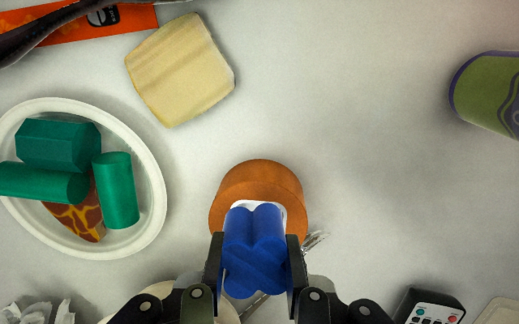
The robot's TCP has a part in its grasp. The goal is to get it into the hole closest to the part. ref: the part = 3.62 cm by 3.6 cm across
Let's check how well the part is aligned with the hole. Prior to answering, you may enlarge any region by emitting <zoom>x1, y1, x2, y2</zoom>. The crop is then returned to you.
<zoom>180, 144, 360, 324</zoom>
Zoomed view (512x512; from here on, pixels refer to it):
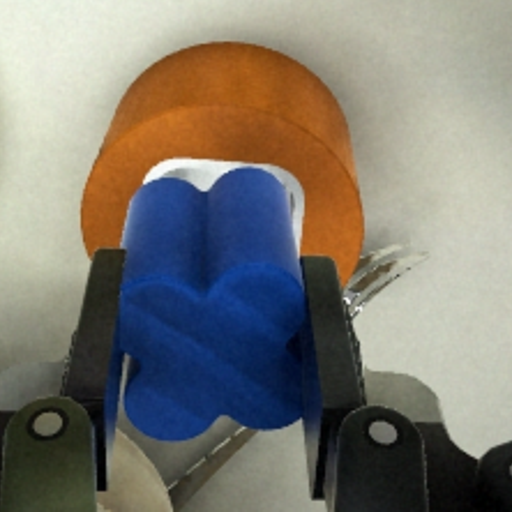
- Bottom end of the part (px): (213, 242)
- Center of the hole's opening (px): (220, 231)
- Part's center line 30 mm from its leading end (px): (212, 325)
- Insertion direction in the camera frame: [0.06, -0.38, 0.92]
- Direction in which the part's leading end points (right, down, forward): [-0.01, -0.30, 0.95]
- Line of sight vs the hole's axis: 35.5°
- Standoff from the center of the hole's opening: 27.3 mm
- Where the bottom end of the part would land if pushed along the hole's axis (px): (221, 178)
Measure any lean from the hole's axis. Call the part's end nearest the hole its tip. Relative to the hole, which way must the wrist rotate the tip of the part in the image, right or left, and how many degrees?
Right, 3.5 degrees
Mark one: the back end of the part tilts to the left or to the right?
right
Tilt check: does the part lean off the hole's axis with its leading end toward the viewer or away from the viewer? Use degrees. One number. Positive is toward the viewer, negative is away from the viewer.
-5.5
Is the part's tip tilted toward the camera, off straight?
No.
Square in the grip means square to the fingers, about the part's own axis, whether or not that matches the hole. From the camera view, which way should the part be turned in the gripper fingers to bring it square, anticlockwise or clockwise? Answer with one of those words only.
clockwise
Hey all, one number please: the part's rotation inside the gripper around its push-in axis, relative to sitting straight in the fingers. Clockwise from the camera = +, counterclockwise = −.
-10.6°
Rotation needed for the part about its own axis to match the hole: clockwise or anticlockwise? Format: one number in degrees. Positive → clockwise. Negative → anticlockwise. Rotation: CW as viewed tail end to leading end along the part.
10.8
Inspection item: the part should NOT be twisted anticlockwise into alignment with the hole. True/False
True
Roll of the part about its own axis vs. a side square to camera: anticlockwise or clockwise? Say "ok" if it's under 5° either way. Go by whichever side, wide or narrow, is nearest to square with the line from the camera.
Anticlockwise
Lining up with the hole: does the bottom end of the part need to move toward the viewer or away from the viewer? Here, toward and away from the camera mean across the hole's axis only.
Away
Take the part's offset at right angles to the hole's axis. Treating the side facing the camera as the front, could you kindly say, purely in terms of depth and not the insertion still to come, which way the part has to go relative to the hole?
Toward the back
